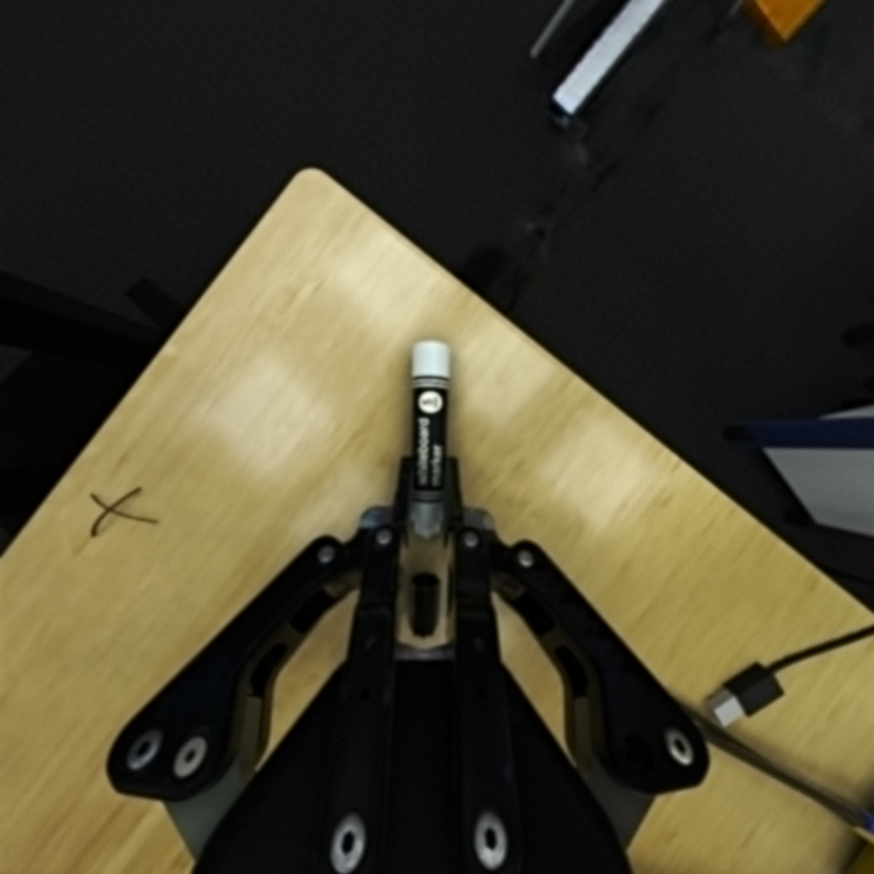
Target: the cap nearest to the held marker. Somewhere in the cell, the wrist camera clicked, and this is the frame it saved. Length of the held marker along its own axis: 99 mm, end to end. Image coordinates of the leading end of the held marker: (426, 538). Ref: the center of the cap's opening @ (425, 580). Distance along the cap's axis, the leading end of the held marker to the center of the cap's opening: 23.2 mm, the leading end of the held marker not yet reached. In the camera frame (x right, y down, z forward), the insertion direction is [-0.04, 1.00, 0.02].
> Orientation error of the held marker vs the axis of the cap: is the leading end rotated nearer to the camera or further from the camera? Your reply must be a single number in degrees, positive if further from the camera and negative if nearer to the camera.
1
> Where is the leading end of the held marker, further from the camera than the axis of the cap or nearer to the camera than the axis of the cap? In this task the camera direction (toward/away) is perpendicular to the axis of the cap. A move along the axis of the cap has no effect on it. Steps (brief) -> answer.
Leading end at (426, 538), cap at (425, 580)
Gap along the axis ≈ 23.2 mm
Pushed straight in, it lands at (424, 581)
Its miss has a component of 1.7 px nearer to the camera
Scale that way ≈ 1.11 px/mm
Offset = 1.7 / 1.11 = 1.5 mm
=> nearer
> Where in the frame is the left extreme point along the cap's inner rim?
(412, 579)
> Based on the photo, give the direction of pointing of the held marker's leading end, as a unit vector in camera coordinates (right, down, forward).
[-0.03, 1.00, 0.03]
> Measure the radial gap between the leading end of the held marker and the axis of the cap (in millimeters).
1.5
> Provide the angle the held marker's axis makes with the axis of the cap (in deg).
1
